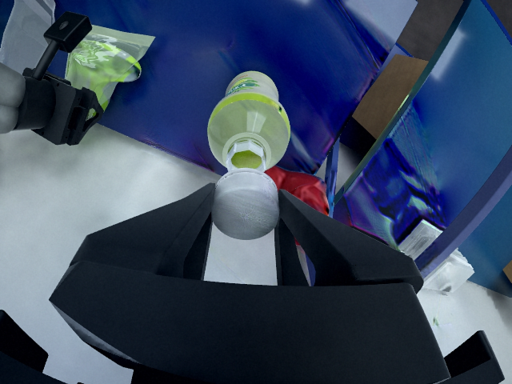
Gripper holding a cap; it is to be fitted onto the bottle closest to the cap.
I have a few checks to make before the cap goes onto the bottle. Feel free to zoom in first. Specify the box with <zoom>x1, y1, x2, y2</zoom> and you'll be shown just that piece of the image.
<zoom>170, 100, 310, 240</zoom>
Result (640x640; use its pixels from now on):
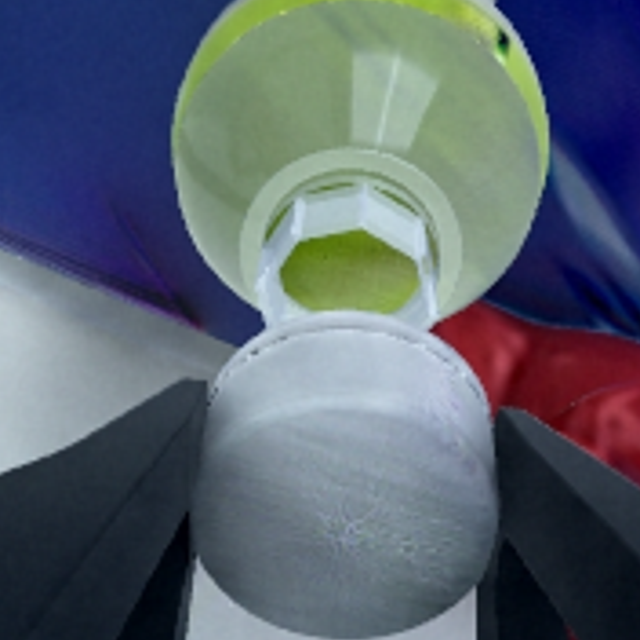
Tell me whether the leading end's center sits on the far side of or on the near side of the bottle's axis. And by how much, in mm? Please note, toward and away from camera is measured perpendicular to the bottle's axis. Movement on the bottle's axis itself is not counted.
Near side, 2 mm
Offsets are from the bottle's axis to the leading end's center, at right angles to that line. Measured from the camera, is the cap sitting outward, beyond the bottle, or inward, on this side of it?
Inward
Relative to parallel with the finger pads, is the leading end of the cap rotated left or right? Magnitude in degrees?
Right, 1 deg
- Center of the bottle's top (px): [348, 302]
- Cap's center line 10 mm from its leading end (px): [345, 495]
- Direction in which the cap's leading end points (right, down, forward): [0.00, -0.56, 0.83]
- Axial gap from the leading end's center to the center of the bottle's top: 34 mm
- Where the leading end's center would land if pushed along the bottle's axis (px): [353, 288]
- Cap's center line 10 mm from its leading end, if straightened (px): [345, 494]
